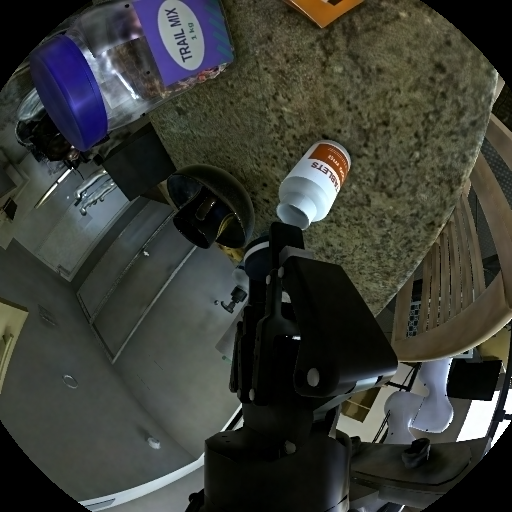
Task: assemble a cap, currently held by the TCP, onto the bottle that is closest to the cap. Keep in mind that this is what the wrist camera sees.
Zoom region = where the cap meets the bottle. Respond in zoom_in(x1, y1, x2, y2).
zoom_in(180, 130, 320, 270)
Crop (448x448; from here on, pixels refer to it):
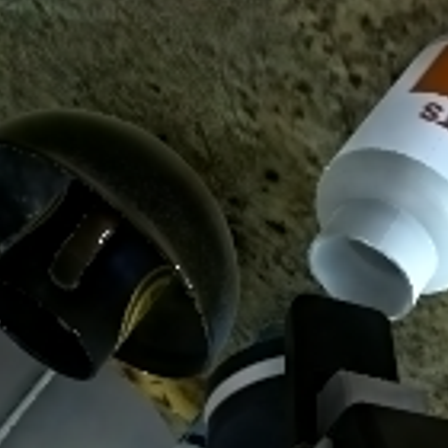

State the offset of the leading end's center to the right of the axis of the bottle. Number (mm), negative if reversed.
+0.5

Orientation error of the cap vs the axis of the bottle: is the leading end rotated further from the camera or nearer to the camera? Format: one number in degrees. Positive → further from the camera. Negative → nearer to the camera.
+19

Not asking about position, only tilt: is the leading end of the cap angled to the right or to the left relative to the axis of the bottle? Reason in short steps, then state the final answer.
Leading end at (289, 390)
10 mm back along its center line: (296, 427)
If it were straight, that would be at (267, 424)
The difference has a component of 25.5 px to the right
At about 4.54 px/mm, that's 25.5 / 4.54 = 5.6 mm
Its tail end leans asin(5.6 / 10) = 34° that way, so its leading end points to the left
Answer: Left

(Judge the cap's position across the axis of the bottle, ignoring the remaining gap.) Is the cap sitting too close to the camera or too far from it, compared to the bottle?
Too close
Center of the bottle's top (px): (359, 279)
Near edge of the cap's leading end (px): (308, 332)
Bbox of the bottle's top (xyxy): [308, 233, 413, 320]
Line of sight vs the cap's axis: 55°
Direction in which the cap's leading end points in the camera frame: [-0.10, -0.82, 0.57]
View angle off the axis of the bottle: 54°
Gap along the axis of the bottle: 41.9 mm
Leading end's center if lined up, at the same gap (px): (280, 399)
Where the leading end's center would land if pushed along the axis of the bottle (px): (370, 266)
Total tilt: 39°
